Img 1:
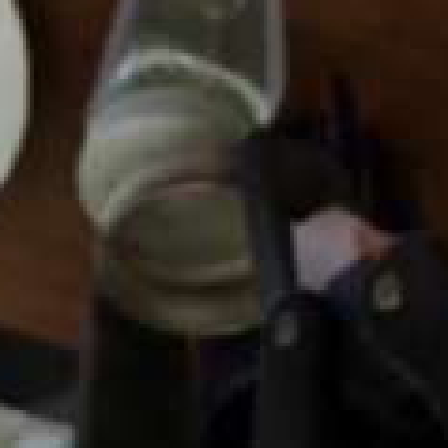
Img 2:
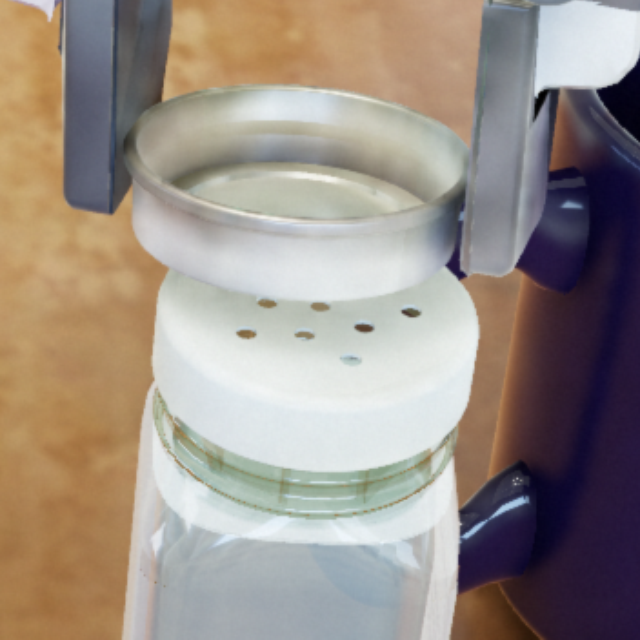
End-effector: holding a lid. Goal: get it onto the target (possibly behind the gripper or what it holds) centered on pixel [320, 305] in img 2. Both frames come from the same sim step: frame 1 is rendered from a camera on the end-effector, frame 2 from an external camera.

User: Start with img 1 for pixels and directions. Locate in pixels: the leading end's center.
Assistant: (202, 216)

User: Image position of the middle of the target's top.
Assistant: (169, 194)

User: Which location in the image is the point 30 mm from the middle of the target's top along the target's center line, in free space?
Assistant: (152, 320)

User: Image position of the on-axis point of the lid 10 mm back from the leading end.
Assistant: (207, 259)

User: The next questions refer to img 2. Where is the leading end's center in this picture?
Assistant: (294, 232)

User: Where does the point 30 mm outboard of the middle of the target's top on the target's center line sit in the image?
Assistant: (345, 103)

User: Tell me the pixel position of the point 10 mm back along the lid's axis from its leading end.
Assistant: (300, 159)

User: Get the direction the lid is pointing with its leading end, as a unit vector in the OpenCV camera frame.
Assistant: [-0.11, 0.91, 0.39]

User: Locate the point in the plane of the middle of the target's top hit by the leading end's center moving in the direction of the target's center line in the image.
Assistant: (289, 273)

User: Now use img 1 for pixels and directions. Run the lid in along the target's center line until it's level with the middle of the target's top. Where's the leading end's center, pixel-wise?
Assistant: (204, 193)

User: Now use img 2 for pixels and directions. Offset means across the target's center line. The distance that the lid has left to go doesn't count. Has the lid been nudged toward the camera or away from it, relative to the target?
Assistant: Away from it

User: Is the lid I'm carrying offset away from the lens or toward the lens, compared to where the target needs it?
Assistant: It's offset away from the lens.

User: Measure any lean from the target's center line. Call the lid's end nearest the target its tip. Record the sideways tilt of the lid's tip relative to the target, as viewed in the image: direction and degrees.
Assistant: Right, 2°

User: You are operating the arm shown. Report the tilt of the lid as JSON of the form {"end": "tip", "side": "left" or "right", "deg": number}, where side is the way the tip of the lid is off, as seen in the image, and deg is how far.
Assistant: {"end": "tip", "side": "right", "deg": 2}

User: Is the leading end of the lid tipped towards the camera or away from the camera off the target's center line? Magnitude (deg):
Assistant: 10 degrees towards

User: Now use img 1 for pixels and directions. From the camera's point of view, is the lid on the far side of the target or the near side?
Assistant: The near side

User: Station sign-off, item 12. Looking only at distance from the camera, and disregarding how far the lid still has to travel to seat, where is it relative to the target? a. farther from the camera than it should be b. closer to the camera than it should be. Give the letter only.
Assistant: b
